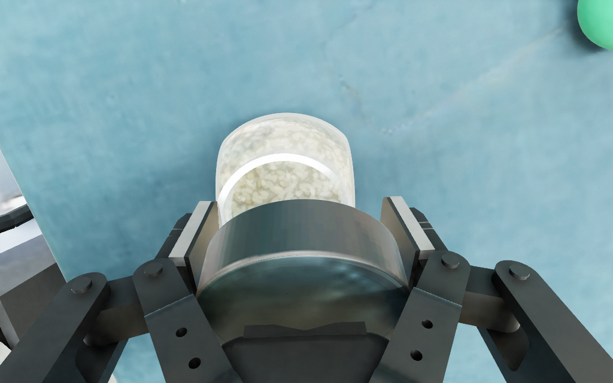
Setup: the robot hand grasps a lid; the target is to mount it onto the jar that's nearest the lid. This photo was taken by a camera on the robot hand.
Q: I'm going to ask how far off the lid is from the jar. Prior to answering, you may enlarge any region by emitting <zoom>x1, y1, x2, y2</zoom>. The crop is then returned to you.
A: <zoom>80, 43, 420, 383</zoom>
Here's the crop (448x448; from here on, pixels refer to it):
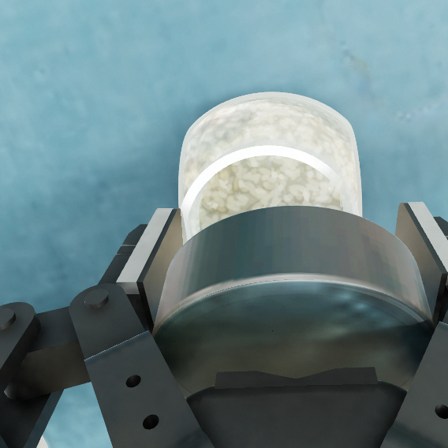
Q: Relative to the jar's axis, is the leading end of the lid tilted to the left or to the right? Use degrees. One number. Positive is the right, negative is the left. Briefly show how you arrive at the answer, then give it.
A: Leading end at (293, 295)
10 mm back along its center line: (294, 329)
If it were straight, that would be at (294, 314)
The difference has a component of 0.5 px to the right
At about 4.1 px/mm, that's 0.5 / 4.1 = 0.1 mm
Its tail end leans asin(0.1 / 10) = 1° that way, so its leading end points to the left
Final answer: -1
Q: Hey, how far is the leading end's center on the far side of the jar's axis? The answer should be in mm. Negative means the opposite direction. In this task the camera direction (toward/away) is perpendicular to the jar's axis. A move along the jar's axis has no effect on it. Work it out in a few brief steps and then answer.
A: Leading end at (293, 295), jar at (269, 238)
Gap along the axis ≈ 29.4 mm
Pushed straight on, it lands at (291, 254)
Its miss has a component of 16.3 px further from the camera
Scale that way ≈ 2.88 px/mm
Offset = 16.3 / 2.88 = 5.7 mm
Final answer: 5.7
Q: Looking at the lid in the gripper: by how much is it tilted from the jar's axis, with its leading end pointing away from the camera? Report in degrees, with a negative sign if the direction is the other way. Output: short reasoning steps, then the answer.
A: If it were straight, the lid would be seen about 26° from end-on
It's seen about 55° from end-on
Its tail end leans 55 - 26 = 29° further from the camera, so its leading end points nearer to the camera
Final answer: -29
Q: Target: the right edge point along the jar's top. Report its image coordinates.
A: (362, 240)
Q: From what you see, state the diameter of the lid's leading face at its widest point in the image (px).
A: 253
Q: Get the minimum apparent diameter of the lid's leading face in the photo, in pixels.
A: 153
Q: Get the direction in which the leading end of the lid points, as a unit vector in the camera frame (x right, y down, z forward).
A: [-0.02, -0.66, 0.75]
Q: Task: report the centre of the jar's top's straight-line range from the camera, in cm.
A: 14.0 cm
